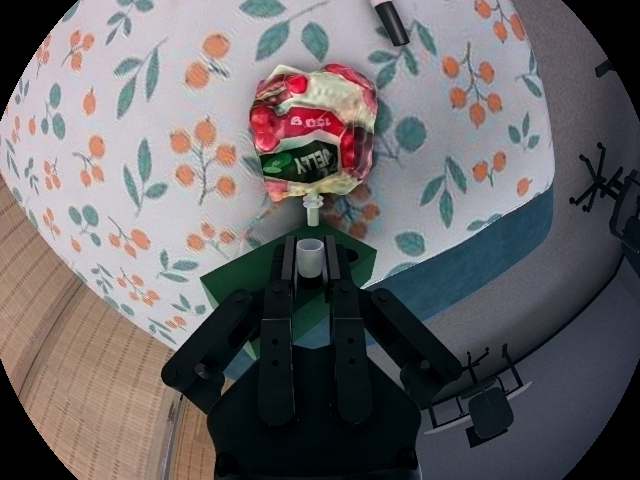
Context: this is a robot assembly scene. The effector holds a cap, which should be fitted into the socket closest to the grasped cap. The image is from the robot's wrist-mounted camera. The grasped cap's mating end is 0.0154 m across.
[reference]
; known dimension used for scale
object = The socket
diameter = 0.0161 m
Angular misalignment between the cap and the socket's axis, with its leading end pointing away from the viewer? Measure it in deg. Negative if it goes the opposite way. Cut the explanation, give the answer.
-8
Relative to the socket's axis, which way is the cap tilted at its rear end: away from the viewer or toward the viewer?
Away
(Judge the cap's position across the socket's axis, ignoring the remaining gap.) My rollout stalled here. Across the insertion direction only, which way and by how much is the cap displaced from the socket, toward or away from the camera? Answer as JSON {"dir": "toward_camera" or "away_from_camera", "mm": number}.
{"dir": "toward_camera", "mm": 2.0}
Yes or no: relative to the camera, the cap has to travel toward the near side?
No
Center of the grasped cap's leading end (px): [309, 272]
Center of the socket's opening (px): [310, 280]
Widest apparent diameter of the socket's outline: 24 px
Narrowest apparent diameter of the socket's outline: 17 px
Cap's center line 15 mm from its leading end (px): [309, 251]
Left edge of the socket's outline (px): [298, 280]
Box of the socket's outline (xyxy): [298, 272, 322, 289]
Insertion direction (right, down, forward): [-0.03, 0.82, 0.57]
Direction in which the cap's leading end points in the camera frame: [-0.02, 0.89, 0.45]
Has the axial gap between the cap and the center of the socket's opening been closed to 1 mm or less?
No
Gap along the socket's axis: 9.5 mm
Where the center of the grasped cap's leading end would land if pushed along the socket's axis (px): [309, 282]
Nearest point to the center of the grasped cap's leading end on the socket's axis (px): [310, 270]
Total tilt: 8°
